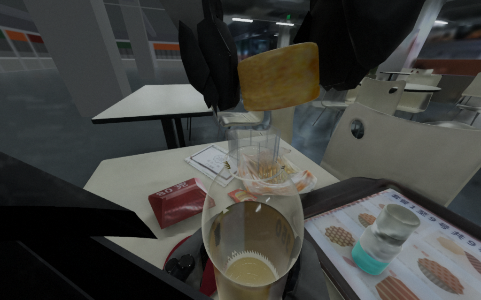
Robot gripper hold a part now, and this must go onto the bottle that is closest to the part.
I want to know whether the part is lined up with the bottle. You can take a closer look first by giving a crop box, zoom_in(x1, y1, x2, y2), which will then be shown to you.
zoom_in(200, 30, 350, 180)
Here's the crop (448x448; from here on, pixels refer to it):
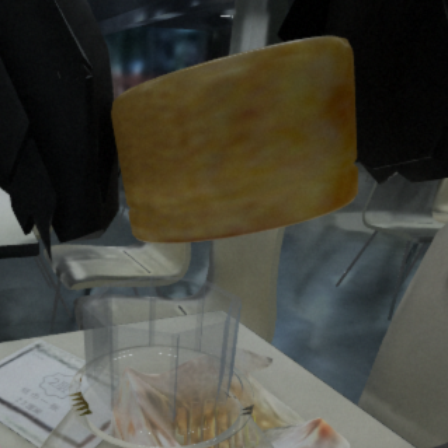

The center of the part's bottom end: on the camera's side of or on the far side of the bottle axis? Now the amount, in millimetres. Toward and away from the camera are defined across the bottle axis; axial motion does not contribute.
2.0 mm to the far side

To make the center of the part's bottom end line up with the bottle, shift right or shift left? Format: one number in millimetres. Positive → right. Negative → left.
-9.6

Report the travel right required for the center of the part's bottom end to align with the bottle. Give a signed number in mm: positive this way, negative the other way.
-9.6

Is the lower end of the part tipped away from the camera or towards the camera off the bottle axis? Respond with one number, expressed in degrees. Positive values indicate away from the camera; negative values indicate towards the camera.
-4

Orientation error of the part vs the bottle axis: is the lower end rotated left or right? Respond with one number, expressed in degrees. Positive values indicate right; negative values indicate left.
13
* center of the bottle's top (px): (162, 301)
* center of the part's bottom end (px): (238, 214)
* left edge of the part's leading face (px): (134, 234)
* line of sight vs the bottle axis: 67°
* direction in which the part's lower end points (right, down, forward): [0.21, 0.89, 0.40]
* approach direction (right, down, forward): [0.00, 0.87, 0.50]
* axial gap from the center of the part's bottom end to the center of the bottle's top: 12.6 mm
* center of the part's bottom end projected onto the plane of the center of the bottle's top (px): (227, 300)
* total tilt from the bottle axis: 13°
